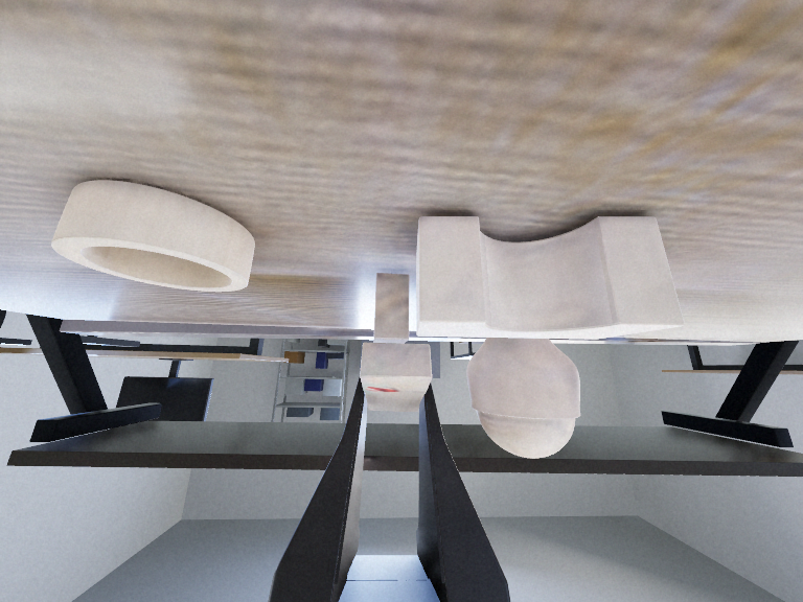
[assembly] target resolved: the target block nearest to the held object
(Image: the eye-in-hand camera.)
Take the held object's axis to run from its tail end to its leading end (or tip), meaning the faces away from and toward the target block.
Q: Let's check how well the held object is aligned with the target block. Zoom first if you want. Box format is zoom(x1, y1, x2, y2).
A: zoom(320, 290, 450, 420)
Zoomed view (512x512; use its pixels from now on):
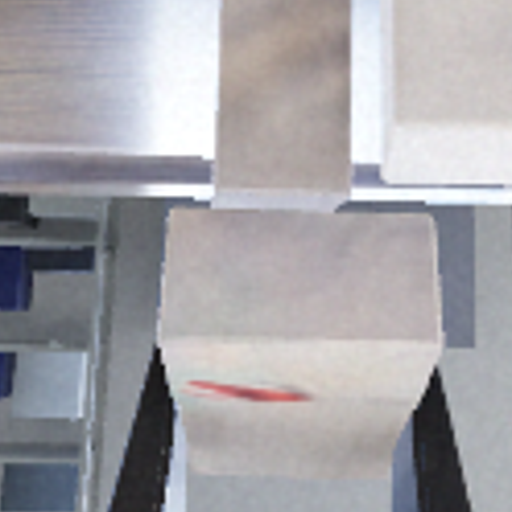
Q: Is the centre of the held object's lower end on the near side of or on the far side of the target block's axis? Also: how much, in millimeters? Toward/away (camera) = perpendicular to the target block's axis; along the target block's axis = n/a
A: Hard to tell from this view: somewhere between 18.0 mm to the near side and 8.0 mm to the far side. A closer look or another angle would help.
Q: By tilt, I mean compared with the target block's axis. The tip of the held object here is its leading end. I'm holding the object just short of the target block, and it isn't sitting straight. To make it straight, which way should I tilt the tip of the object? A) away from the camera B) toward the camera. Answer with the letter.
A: B
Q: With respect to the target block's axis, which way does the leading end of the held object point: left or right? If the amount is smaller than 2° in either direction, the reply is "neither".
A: neither
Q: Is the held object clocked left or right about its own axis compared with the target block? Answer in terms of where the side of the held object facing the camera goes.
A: Left
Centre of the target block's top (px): [268, 218]
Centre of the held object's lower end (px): [294, 306]
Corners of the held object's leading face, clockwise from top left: [163, 201], [435, 212], [383, 379], [196, 372]
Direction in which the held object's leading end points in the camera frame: [0.02, -0.82, 0.57]
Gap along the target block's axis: 11.4 mm
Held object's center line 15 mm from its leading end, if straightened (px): [290, 427]
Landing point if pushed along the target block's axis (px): [296, 219]
